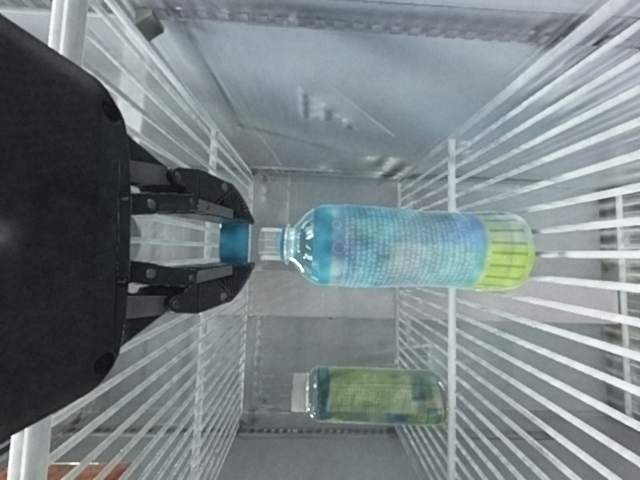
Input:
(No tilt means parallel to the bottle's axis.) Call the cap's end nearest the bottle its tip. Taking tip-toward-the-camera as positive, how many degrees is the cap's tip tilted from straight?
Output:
-17 degrees

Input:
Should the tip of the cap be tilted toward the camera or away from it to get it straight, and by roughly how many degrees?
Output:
Toward the camera, 17°

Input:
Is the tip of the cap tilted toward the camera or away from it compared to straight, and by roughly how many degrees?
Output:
Away from the camera, 17°
